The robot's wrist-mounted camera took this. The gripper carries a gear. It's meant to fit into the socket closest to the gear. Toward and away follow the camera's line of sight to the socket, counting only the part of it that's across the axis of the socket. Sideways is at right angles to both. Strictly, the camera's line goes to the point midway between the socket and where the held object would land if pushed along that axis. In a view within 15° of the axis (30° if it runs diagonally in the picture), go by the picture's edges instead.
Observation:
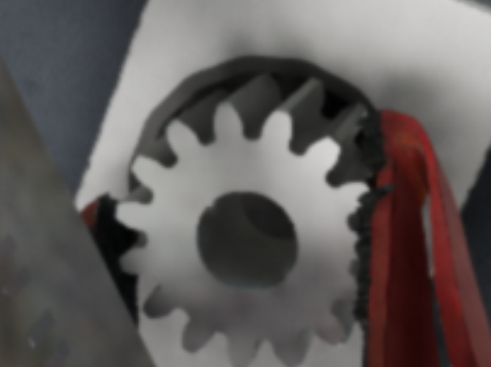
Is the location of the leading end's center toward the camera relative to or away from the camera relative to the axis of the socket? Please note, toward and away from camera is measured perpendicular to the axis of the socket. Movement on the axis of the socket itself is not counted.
Toward

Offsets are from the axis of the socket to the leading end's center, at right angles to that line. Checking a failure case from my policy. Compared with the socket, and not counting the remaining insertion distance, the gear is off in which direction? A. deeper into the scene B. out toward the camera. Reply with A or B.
B

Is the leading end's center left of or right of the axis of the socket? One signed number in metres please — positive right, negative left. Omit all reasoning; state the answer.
0.003

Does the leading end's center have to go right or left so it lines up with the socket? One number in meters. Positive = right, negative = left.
-0.003

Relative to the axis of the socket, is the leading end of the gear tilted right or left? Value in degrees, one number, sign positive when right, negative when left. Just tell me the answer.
5

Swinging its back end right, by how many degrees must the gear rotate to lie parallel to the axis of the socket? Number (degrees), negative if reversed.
5

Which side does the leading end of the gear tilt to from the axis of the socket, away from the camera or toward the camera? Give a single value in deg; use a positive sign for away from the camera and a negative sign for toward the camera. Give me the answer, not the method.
-4

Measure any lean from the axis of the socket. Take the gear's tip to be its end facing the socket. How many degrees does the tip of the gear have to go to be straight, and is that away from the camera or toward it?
4°, away from the camera

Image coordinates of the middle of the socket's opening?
(266, 197)

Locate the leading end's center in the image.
(283, 196)

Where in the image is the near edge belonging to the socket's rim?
(321, 84)

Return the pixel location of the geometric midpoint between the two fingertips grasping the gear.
(258, 182)

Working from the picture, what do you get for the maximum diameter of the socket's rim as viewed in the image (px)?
251 px

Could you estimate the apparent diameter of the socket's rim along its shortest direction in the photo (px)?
240 px

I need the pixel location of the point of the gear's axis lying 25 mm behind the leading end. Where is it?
(246, 241)

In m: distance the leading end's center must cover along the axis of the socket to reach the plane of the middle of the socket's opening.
0.005 m

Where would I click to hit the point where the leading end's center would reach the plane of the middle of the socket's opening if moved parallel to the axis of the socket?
(286, 189)

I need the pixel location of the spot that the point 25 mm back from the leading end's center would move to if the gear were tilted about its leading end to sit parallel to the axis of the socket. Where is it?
(264, 238)
